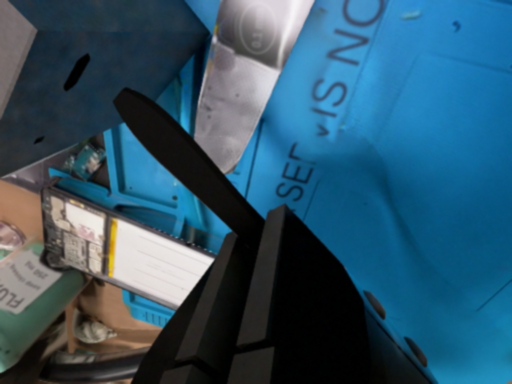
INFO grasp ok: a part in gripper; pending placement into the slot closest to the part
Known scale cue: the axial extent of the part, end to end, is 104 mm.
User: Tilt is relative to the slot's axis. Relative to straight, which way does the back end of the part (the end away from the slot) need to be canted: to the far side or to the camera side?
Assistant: Camera side

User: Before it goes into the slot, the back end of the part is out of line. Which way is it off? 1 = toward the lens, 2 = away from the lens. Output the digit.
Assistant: 2

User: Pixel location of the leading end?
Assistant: (120, 94)

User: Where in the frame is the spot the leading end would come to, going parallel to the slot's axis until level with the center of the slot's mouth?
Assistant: (74, 48)

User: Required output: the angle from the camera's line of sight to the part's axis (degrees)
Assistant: 77°

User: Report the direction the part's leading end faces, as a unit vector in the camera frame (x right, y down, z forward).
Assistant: [-0.63, -0.70, -0.33]

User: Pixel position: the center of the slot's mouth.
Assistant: (76, 73)

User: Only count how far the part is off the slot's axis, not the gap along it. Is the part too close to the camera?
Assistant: Yes.

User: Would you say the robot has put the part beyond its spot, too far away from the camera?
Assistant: No
